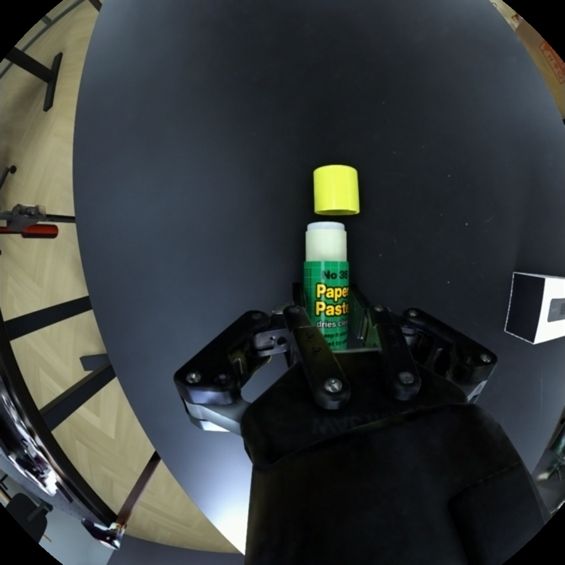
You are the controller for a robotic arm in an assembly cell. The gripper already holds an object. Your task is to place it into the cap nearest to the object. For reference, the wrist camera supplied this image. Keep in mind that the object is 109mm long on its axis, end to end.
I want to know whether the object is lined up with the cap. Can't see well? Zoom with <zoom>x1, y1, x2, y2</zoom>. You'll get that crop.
<zoom>220, 180, 400, 360</zoom>
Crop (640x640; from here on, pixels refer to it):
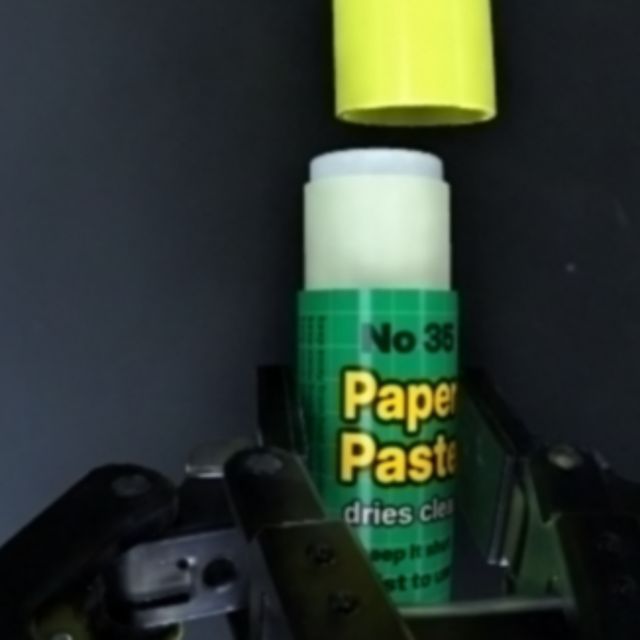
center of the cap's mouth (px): (415, 115)
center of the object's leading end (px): (376, 160)
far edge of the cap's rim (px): (414, 125)
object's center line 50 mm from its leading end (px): (376, 427)
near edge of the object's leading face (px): (374, 147)
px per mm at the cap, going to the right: 5.2
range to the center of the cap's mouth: 16.9 cm
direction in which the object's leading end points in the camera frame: [0.00, -1.00, -0.05]
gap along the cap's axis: 8.7 mm
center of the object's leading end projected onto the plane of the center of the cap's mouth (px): (374, 114)
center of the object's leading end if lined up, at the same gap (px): (417, 161)
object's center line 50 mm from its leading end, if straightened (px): (377, 423)

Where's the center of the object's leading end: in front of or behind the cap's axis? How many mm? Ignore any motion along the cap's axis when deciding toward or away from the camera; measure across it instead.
Hard to tell from this view: somewhere between 10.0 mm in front and 2.0 mm behind. I'd look again from closer, or from another side.

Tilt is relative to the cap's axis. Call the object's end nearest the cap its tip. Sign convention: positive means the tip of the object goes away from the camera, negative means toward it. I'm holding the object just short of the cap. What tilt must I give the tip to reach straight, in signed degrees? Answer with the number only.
-5

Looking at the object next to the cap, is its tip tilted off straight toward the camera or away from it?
Its tip is tilted off away from the camera.

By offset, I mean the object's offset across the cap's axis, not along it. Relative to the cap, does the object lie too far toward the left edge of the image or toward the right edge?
It lies too far toward the left edge.

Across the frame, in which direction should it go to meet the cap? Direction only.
right

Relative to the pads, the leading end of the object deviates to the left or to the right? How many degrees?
0 degrees
